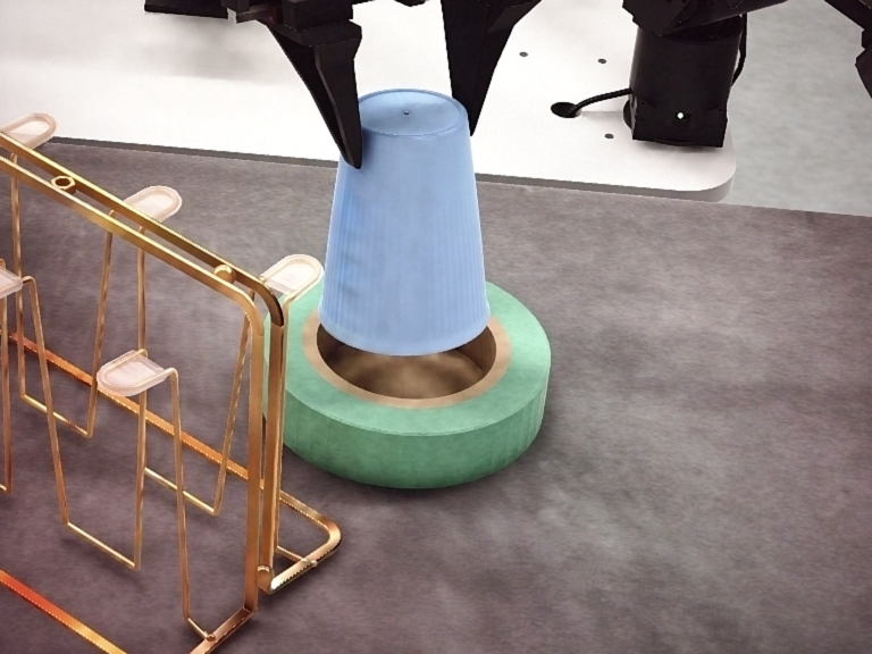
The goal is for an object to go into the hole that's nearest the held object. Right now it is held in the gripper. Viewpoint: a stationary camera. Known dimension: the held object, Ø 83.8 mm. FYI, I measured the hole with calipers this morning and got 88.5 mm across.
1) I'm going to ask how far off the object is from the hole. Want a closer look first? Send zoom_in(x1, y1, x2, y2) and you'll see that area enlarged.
zoom_in(190, 0, 670, 480)
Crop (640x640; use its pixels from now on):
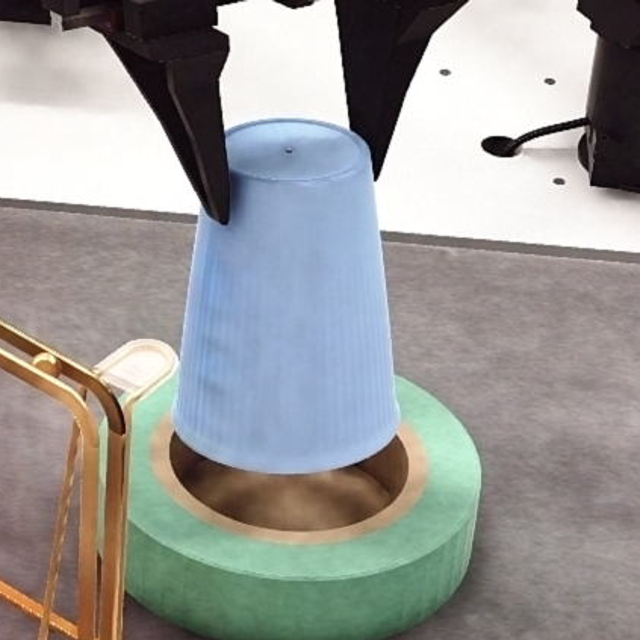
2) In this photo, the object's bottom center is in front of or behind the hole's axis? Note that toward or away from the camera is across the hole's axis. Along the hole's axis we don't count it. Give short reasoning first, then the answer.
Bottom at (285, 416), hole at (289, 456)
Gap along the axis ≈ 15.9 mm
Pushed straight in, it lands at (282, 451)
Its miss has a component of 4.9 px away from the viewer
Scale that way ≈ 1.62 px/mm
Offset = 4.9 / 1.62 = 3.0 mm
So: Behind
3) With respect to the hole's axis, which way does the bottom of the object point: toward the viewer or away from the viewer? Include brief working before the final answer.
If it were straight, the object would be seen about 54° from end-on
It's seen about 60° from end-on
Its back end leans 60 - 54 = 6° away from the viewer, so its bottom points toward the viewer
So: Toward
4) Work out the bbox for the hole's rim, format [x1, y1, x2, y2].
[169, 386, 408, 531]
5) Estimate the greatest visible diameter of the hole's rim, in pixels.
241 px
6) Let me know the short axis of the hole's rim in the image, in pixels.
144 px
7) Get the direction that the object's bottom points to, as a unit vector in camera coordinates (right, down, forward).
[-0.02, 0.87, 0.50]
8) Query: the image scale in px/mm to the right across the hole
2.7
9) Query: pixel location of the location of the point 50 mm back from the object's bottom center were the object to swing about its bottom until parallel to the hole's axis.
(297, 303)
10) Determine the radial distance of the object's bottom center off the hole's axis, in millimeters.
4.1 mm
